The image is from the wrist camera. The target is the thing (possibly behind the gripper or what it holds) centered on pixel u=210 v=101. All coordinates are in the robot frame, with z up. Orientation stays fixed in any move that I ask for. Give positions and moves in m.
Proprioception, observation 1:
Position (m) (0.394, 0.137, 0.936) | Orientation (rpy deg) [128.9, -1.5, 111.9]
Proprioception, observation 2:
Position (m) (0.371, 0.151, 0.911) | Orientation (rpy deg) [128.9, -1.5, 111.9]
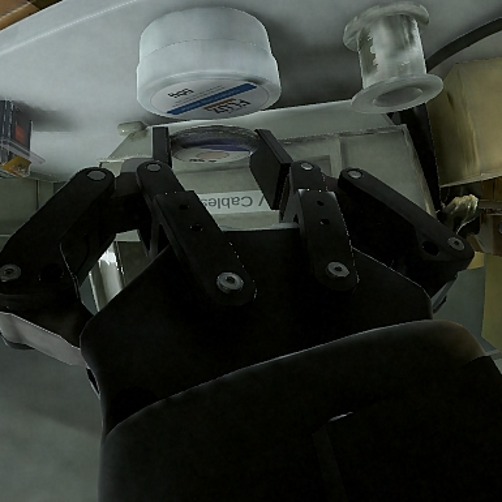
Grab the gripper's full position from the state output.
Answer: (0.371, 0.151, 0.911)

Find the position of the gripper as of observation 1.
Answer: (0.394, 0.137, 0.936)
